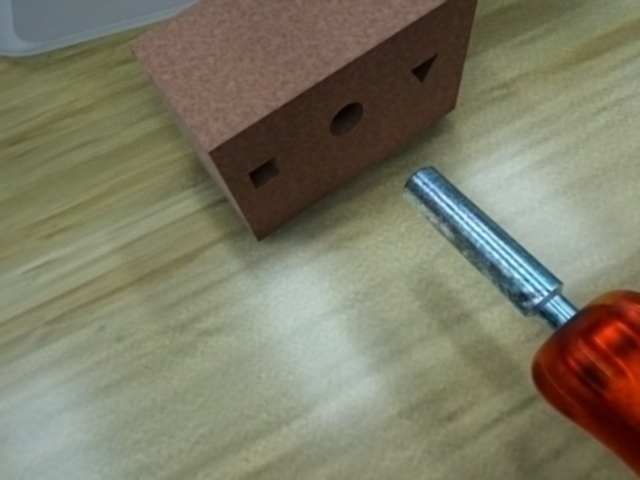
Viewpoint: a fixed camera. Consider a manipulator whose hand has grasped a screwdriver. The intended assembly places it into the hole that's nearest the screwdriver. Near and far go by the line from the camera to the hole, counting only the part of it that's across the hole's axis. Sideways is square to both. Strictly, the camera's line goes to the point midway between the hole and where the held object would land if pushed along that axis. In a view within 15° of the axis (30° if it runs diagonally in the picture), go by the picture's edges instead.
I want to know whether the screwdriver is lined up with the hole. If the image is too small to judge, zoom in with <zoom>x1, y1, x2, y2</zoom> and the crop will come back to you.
<zoom>290, 60, 550, 320</zoom>
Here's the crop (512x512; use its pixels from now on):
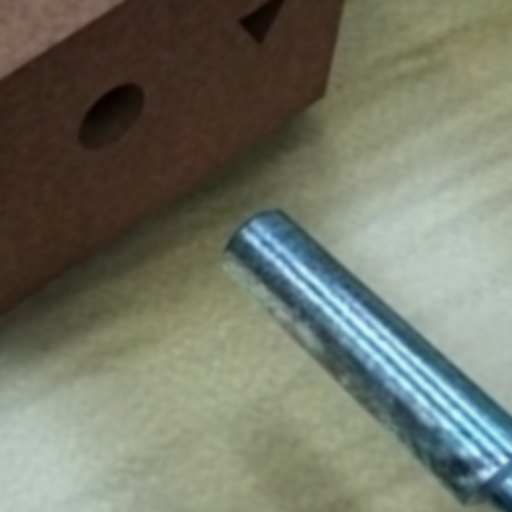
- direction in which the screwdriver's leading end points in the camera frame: [-0.57, -0.68, 0.47]
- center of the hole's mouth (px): [111, 117]
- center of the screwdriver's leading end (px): [251, 240]

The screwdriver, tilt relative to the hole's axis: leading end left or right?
left

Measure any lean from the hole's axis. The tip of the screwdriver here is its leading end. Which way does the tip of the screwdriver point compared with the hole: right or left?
Left

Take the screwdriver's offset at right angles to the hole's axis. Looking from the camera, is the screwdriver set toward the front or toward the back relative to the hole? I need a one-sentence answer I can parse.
It is set toward the front.

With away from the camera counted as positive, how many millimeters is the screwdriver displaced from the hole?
-2.2 mm
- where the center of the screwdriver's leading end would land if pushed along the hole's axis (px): [117, 100]
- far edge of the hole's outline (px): [126, 132]
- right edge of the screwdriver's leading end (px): [281, 209]
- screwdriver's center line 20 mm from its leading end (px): [366, 347]

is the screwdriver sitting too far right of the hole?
yes
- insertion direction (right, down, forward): [-0.57, -0.72, 0.39]

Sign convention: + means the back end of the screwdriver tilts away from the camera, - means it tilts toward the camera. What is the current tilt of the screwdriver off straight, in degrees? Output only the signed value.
-4.2
